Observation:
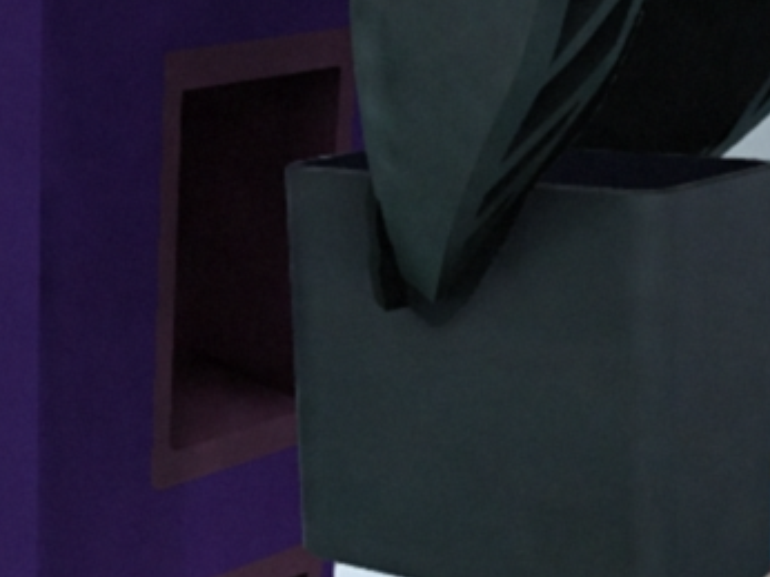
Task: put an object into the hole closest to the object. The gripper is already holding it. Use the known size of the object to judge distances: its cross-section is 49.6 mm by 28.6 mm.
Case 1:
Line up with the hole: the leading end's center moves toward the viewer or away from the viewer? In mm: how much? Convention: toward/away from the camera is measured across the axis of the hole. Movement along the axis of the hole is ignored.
Away, 9.3 mm

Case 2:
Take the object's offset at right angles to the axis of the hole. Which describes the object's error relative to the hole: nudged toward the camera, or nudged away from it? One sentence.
It's nudged toward the camera.

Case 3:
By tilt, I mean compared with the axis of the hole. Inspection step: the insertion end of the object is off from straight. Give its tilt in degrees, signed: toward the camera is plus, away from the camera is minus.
-2°

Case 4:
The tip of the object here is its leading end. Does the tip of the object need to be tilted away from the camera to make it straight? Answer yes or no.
no

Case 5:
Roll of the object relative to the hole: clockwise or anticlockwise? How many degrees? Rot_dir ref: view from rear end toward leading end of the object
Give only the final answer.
Clockwise, 1°

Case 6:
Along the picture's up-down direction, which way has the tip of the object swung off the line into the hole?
Downward

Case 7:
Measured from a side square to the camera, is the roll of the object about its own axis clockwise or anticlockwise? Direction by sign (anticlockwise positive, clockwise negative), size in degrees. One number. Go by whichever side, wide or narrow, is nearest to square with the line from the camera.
16
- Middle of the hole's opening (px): (255, 259)
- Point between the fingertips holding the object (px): (511, 288)
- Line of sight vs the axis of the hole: 48°
